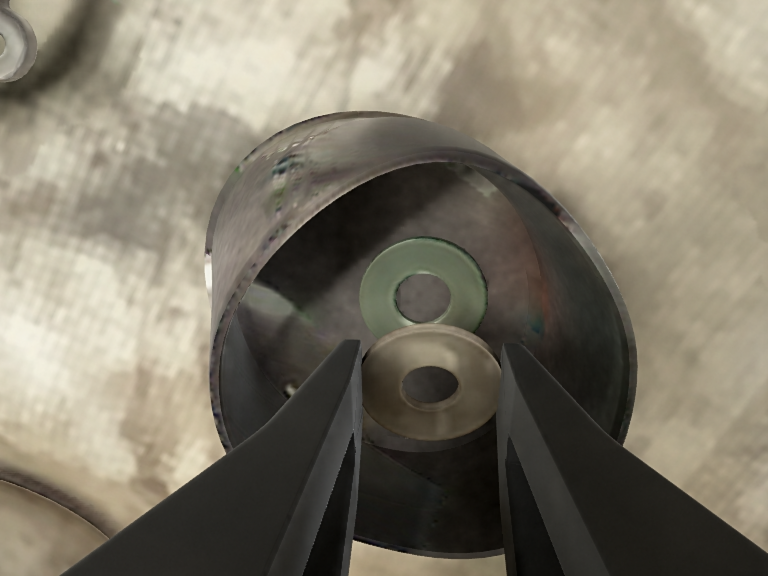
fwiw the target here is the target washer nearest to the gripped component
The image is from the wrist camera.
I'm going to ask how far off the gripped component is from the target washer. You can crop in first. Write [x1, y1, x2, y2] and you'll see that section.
[240, 180, 560, 500]
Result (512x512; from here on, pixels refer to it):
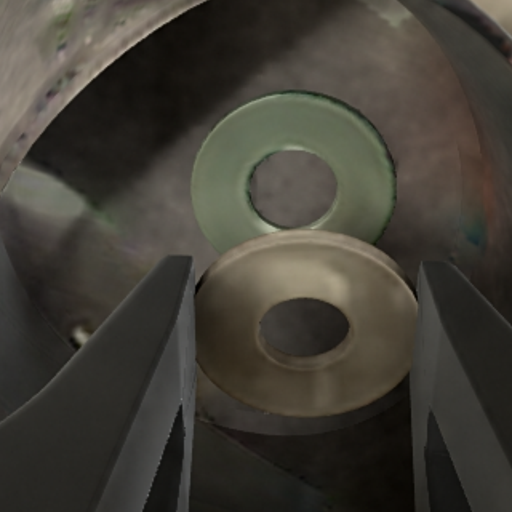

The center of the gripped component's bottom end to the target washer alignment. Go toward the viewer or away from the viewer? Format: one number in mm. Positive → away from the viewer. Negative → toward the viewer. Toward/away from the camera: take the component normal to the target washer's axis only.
-0.2

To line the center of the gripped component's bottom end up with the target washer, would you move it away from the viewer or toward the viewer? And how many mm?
0.2 mm toward

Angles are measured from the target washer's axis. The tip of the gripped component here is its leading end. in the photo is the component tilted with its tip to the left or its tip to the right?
right

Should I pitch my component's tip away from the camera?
Yes.

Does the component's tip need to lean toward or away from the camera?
It needs to lean away from the camera.
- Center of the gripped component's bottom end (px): (304, 321)
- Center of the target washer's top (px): (293, 191)
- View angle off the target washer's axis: 23 deg
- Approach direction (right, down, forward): [0.03, -0.38, 0.93]
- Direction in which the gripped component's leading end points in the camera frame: [0.05, -0.56, 0.83]
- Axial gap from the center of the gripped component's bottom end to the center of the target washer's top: 33.3 mm
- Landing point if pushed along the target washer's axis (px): (297, 192)
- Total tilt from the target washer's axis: 12 deg
